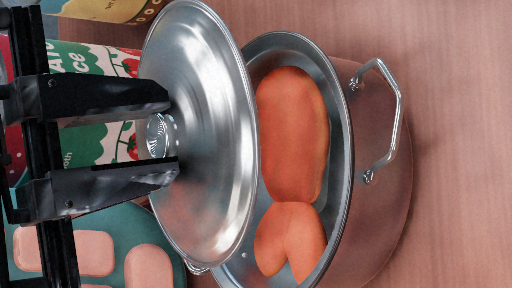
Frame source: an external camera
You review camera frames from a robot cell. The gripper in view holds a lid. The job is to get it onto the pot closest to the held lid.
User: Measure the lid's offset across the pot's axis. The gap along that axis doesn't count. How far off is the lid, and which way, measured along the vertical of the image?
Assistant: 11 mm toward the top
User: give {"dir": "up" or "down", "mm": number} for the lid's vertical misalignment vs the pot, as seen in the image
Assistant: {"dir": "up", "mm": 11}
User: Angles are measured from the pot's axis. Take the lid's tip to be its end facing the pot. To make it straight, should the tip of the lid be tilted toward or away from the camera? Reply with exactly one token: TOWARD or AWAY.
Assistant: AWAY
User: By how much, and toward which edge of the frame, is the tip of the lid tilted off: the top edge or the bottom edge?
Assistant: 10° toward the top edge
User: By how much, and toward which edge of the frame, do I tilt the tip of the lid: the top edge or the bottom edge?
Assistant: 10° toward the bottom edge
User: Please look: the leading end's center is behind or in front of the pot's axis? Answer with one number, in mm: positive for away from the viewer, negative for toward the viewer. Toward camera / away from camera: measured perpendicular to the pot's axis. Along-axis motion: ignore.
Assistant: +17
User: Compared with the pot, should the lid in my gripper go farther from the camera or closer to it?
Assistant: It should go closer to the camera.
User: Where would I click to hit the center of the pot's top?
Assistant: (267, 171)
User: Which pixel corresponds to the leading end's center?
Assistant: (200, 132)
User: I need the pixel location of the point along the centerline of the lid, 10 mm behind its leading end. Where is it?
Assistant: (174, 135)
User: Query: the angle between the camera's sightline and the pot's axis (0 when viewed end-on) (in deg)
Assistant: 56
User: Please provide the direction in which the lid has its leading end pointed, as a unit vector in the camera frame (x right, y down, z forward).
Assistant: [0.88, -0.09, 0.47]
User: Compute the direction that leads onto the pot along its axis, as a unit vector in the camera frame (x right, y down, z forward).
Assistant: [0.83, 0.08, 0.55]
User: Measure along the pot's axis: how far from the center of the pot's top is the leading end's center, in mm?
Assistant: 19 mm
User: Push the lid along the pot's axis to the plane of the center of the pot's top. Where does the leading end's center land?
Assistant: (244, 137)
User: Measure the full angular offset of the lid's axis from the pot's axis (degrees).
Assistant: 11
